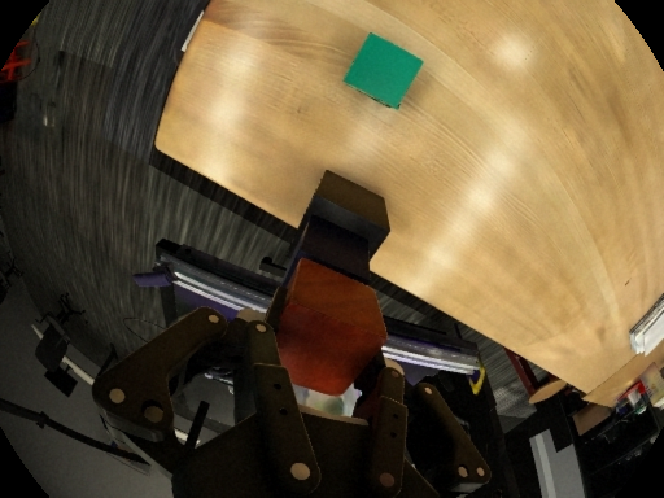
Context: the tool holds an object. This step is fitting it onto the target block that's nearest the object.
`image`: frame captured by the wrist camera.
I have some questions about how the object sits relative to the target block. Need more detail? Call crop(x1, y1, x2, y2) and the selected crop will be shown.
crop(210, 190, 440, 420)
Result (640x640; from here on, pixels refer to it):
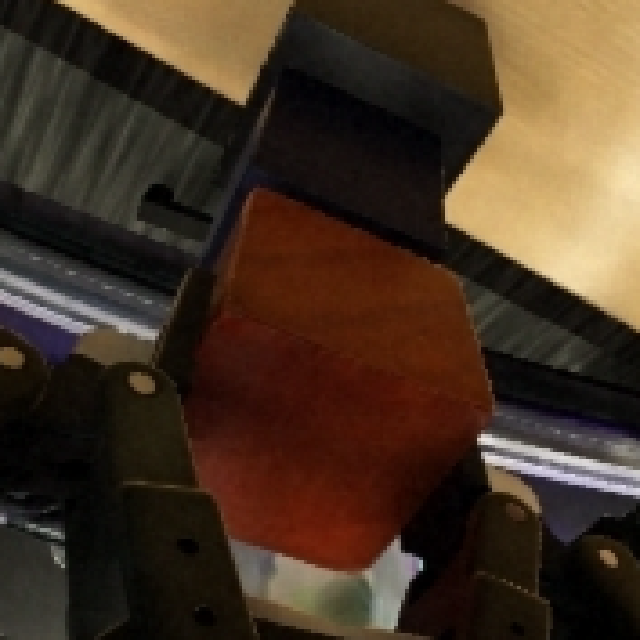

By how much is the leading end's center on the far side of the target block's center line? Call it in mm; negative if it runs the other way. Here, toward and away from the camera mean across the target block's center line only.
0.8

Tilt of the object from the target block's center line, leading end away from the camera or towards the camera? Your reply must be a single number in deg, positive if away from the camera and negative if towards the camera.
14.2

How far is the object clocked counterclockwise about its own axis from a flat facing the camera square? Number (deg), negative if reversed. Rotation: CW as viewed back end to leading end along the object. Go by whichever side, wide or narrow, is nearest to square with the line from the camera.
-22.7

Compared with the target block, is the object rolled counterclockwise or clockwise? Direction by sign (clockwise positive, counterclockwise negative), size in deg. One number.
0.1

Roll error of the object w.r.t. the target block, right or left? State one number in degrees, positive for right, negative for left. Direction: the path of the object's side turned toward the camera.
0.1
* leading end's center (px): (310, 316)
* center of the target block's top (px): (305, 280)
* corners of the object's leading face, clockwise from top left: (255, 180), (458, 271), (356, 426), (172, 354)
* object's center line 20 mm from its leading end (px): (307, 367)
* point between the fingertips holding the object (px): (308, 353)
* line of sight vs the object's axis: 32.4°
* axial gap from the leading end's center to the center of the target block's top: 10.6 mm
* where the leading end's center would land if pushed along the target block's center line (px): (315, 285)
